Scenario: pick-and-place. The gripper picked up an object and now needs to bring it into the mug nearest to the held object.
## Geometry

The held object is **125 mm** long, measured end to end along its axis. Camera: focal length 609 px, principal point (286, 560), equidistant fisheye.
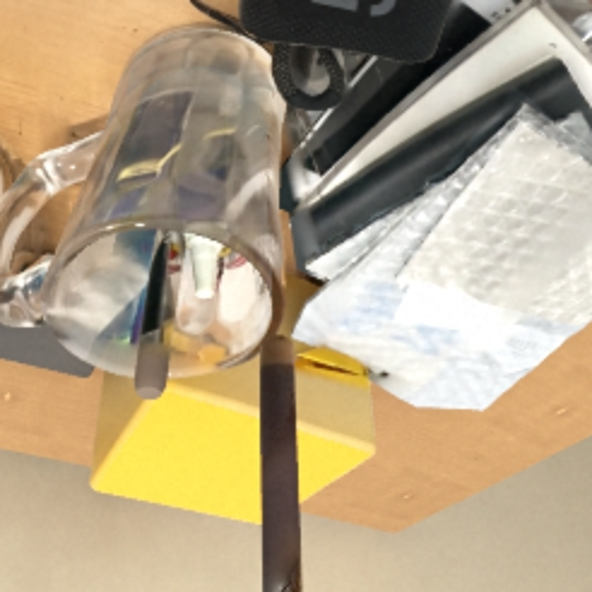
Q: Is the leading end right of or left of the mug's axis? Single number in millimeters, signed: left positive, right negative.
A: -30.6
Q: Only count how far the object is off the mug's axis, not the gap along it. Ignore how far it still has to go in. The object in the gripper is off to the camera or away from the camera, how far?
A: To the camera, 23.5 mm.
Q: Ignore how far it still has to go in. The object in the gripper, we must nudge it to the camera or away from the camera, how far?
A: Away from the camera, 23.5 mm.
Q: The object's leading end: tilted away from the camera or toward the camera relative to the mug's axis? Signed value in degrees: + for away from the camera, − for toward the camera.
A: -1
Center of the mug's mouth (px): (161, 312)
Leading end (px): (276, 341)
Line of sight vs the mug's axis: 48 degrees
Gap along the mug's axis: 29.3 mm
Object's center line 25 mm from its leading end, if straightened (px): (279, 430)
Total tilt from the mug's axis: 1 degree
